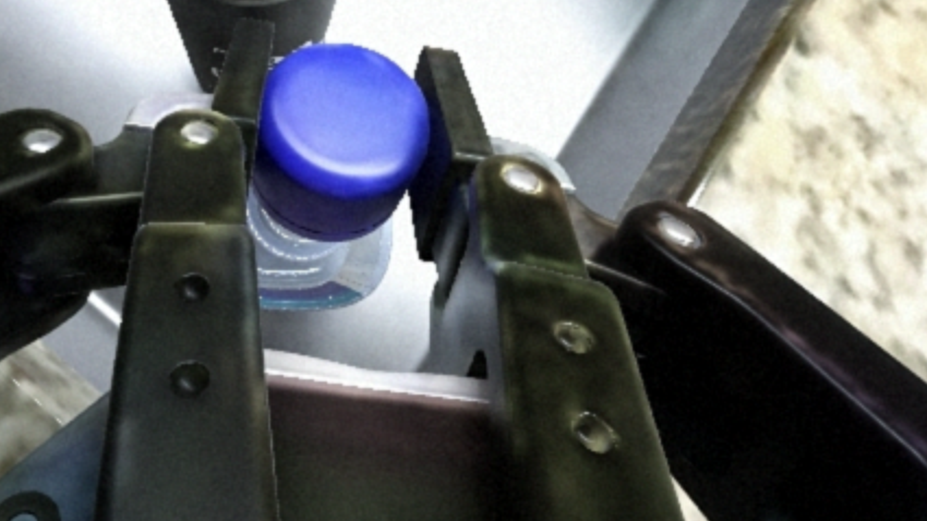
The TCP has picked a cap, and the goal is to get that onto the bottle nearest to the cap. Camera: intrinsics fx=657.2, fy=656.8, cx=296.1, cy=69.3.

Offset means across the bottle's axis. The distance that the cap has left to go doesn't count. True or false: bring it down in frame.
True
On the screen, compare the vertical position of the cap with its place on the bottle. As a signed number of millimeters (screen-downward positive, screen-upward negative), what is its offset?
-2.4 mm
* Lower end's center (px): (326, 164)
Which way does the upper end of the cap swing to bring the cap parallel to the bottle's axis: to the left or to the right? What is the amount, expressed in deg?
3.7° left
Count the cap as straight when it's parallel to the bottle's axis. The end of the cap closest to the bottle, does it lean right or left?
It leans left.
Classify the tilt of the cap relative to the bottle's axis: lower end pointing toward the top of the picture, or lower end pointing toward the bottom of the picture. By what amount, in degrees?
18.1° down
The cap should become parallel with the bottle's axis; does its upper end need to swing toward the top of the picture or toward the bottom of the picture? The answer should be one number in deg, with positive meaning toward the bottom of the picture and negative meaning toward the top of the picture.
18.1
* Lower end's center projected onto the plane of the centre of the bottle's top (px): (312, 184)
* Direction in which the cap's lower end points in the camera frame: [-0.11, 0.55, 0.83]
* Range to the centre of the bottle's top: 16.7 cm
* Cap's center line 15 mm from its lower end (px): (339, 127)
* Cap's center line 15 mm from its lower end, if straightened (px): (335, 153)
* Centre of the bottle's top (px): (306, 193)
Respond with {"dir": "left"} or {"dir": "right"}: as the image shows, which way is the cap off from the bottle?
{"dir": "right"}
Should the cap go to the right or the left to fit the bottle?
It should go to the left.
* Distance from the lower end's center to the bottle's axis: 2.8 mm
